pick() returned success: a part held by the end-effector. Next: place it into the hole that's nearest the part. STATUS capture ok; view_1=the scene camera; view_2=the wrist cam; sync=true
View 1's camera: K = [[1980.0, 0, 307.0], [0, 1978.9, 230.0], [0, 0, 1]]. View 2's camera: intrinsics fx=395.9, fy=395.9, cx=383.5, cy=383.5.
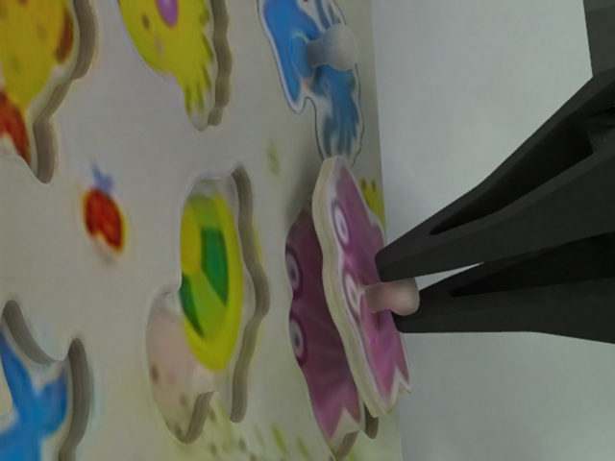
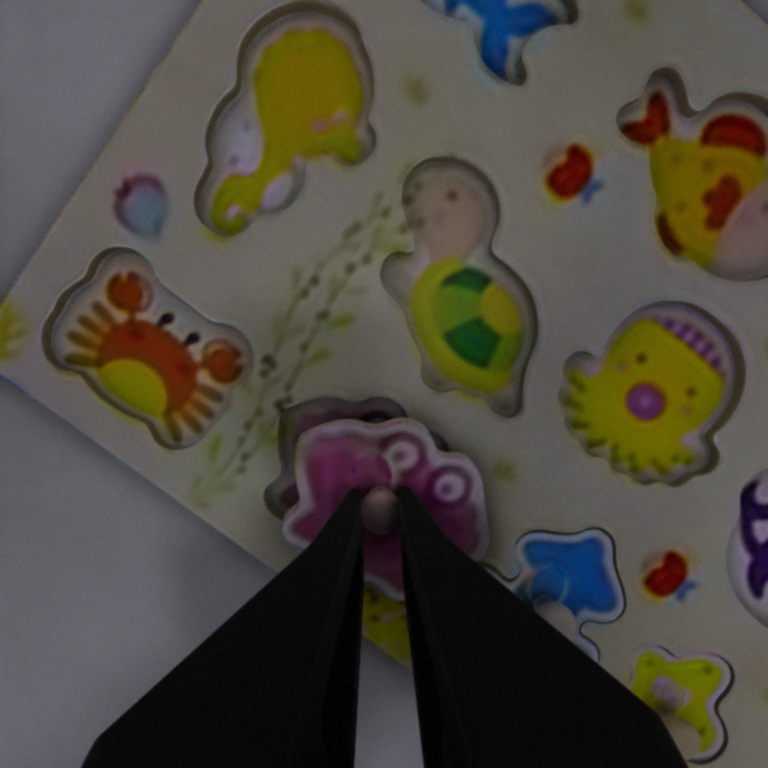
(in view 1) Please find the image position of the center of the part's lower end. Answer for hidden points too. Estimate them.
(354, 289)

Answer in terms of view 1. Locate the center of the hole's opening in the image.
(330, 327)

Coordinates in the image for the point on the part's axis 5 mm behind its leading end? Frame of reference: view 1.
(374, 284)

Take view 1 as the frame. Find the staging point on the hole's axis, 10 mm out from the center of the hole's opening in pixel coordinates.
(368, 320)

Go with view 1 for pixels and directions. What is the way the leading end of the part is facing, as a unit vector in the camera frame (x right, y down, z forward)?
[-0.93, 0.25, 0.27]

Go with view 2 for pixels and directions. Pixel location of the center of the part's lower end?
(387, 502)

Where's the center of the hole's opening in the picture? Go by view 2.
(364, 480)

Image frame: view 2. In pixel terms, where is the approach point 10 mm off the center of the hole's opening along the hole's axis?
(363, 491)

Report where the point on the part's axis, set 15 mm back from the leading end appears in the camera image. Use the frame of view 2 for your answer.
(389, 529)

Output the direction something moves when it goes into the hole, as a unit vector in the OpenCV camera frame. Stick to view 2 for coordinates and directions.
[-0.02, -0.10, 0.99]

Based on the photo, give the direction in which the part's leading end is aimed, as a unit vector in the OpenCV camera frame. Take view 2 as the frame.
[-0.04, -0.19, 0.98]

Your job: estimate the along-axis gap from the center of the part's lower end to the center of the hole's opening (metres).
0.0074 m

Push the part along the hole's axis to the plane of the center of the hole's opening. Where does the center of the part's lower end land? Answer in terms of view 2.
(386, 492)

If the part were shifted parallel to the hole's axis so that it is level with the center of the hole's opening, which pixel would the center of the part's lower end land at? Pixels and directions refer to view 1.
(327, 295)

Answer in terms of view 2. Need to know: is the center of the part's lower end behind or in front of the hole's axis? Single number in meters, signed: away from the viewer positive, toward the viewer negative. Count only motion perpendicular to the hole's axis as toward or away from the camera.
+0.0043

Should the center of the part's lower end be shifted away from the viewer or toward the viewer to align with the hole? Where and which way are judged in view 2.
toward

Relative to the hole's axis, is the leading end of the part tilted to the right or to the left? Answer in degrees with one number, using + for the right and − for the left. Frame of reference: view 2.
-1

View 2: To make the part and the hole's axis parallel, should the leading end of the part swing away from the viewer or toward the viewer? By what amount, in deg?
away, 5 degrees
